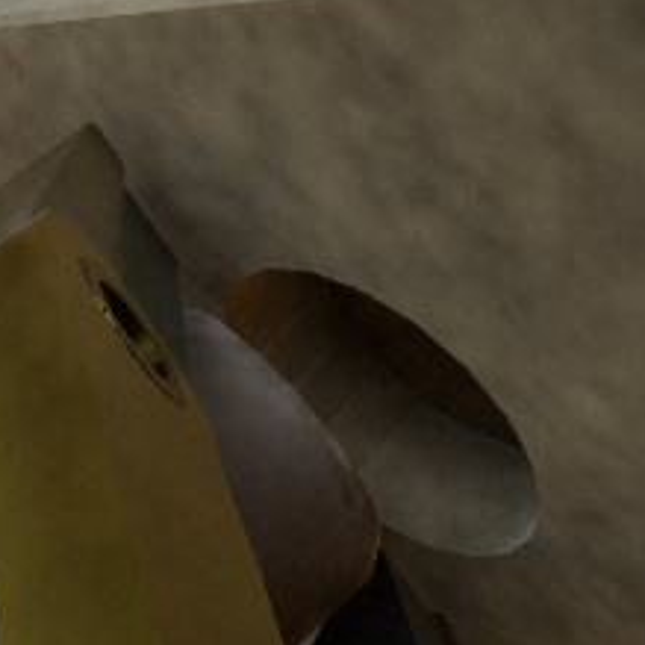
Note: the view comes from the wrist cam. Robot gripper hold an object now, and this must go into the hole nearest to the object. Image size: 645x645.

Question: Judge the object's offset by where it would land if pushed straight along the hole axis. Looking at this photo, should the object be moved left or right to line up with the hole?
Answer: It should be moved right.
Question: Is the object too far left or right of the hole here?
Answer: left
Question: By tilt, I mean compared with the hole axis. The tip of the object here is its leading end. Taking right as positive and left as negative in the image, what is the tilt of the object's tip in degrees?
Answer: 5°
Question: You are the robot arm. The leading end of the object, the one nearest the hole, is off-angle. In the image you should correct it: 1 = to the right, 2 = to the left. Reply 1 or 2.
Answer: 2
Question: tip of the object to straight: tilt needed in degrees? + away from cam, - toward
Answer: +10°
